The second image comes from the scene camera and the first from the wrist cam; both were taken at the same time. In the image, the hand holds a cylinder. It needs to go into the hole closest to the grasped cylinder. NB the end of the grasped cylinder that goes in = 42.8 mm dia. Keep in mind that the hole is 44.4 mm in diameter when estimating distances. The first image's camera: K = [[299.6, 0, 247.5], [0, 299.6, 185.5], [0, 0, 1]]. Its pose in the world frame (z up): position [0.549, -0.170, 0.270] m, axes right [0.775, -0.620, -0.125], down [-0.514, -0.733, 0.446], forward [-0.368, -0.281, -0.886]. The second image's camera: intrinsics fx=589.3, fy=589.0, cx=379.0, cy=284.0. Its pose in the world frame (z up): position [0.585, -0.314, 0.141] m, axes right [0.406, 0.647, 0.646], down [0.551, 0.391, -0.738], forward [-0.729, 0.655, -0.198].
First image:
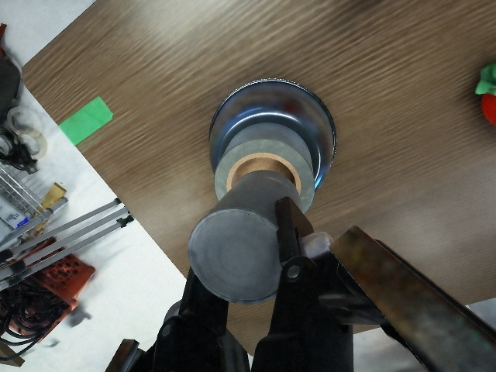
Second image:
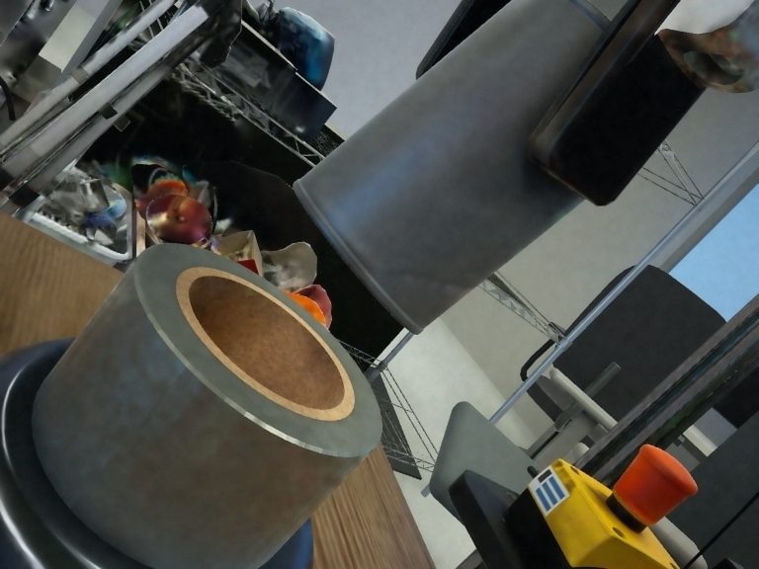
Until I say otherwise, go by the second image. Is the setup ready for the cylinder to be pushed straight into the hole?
No. Swing the cylinder's tail end 10° left and 6° to the near side, pivoting on its leading end. Shift the cylinder 3 mm left and 3 mm to the far side. Then push it straight in.
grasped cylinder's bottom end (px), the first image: (264, 204)
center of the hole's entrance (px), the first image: (263, 187)
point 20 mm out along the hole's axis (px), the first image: (260, 202)
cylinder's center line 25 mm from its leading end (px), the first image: (256, 221)
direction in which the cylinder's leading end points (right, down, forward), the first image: [0.22, -0.28, 0.93]
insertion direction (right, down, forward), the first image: [0.13, -0.45, 0.89]
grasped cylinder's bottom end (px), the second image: (355, 260)
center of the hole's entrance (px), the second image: (271, 339)
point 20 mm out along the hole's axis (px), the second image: (324, 276)
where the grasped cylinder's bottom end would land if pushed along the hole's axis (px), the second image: (278, 351)
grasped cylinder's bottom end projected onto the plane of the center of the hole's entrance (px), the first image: (267, 183)

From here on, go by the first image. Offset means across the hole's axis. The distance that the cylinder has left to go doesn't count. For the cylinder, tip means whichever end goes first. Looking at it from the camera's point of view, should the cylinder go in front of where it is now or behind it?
behind

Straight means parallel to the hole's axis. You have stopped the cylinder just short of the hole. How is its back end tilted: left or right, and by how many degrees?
Left, 7°
